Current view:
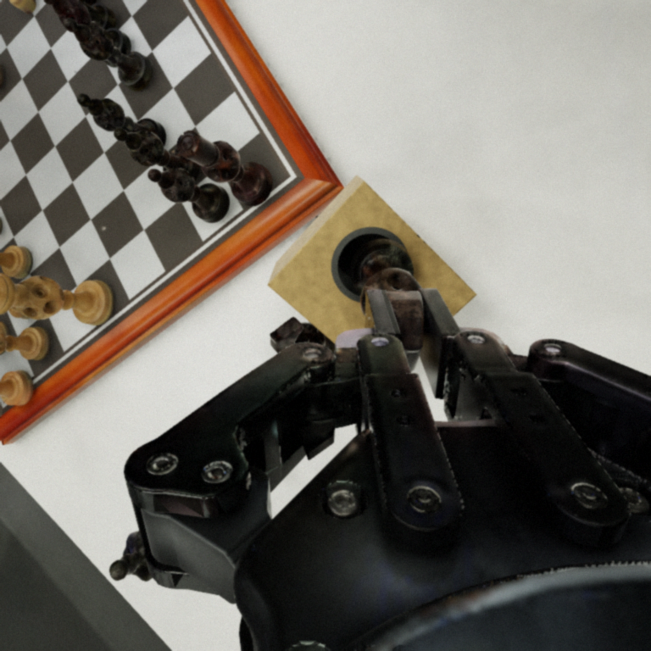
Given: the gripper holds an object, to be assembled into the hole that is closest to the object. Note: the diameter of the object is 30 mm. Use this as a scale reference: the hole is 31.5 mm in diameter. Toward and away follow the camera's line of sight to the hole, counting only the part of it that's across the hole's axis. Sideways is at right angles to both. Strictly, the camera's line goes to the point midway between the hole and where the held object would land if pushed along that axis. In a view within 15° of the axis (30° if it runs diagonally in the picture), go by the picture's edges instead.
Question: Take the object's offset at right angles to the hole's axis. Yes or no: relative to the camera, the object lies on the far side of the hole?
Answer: Yes

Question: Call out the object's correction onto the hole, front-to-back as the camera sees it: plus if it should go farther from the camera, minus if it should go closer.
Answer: -3.5 mm

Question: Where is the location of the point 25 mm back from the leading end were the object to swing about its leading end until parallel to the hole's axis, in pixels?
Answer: [387, 283]

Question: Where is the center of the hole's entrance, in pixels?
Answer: [370, 266]

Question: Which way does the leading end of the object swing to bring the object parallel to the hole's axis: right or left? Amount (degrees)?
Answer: 0 degrees

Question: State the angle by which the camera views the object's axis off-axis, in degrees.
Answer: 16

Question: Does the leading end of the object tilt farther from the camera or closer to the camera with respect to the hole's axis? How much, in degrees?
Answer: 0 degrees

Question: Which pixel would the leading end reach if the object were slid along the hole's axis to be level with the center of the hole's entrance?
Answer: [380, 269]

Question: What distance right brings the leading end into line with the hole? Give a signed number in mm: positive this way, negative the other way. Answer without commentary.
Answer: -4.0

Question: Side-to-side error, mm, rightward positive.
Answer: 4.0 mm

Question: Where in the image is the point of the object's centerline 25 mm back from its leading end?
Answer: [388, 283]

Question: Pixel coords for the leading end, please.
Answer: [380, 269]

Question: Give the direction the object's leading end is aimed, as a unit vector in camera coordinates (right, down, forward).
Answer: [-0.02, -0.35, 0.94]
